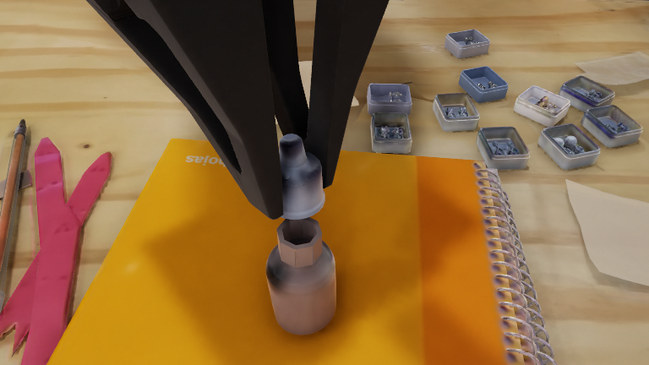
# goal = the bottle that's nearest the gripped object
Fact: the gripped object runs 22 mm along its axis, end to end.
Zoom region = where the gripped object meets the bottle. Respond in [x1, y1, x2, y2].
[190, 80, 370, 260]
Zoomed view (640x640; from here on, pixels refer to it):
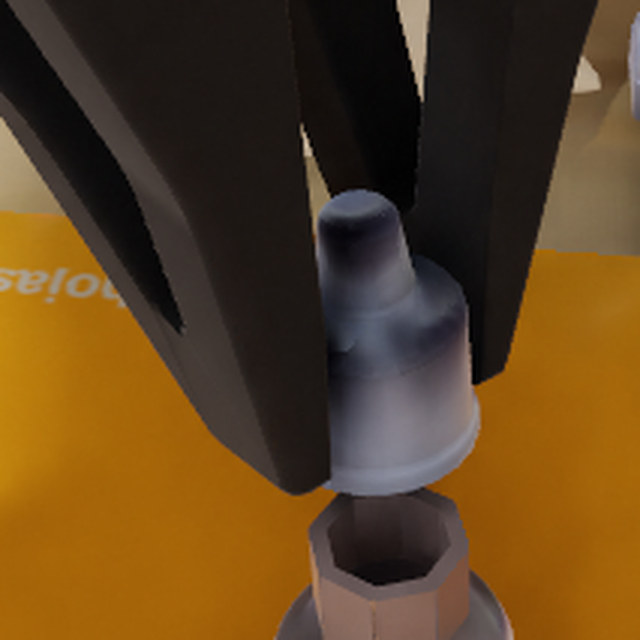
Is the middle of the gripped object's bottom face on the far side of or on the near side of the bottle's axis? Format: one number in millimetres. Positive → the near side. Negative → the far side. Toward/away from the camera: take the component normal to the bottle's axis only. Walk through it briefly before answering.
Leading end at (377, 427), bottle at (388, 538)
Gap along the axis ≈ 1.7 mm
Pushed straight on, it lands at (377, 441)
Its miss has a component of 96.4 px to the far side
Scale that way ≈ 9.18 px/mm
Offset = 96.4 / 9.18 = 10.5 mm
=> -10.5
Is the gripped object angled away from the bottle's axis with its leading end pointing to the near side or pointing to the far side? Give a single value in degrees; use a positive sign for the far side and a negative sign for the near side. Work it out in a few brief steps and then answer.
Leading end at (377, 427)
20 mm back along its center line: (357, 228)
If it were straight, that would be at (368, 239)
The difference has a component of 11.7 px to the far side
At about 8.51 px/mm, that's 11.7 / 8.51 = 1.4 mm
Its top leans asin(1.4 / 20) = 4° that way, so its leading end points to the near side
=> -4
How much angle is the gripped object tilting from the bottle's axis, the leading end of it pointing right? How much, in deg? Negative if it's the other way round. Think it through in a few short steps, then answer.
Leading end at (377, 427)
20 mm back along its center line: (357, 228)
If it were straight, that would be at (368, 239)
The difference has a component of 11.1 px left
At about 13.45 px/mm, that's 11.1 / 13.45 = 0.8 mm
Its top leans asin(0.8 / 20) = 2° that way, so its leading end points right
=> 2
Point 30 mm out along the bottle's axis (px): (376, 242)
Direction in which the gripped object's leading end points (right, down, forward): [0.04, 0.77, 0.64]
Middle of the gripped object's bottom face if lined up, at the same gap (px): (388, 523)
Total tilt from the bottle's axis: 5 degrees
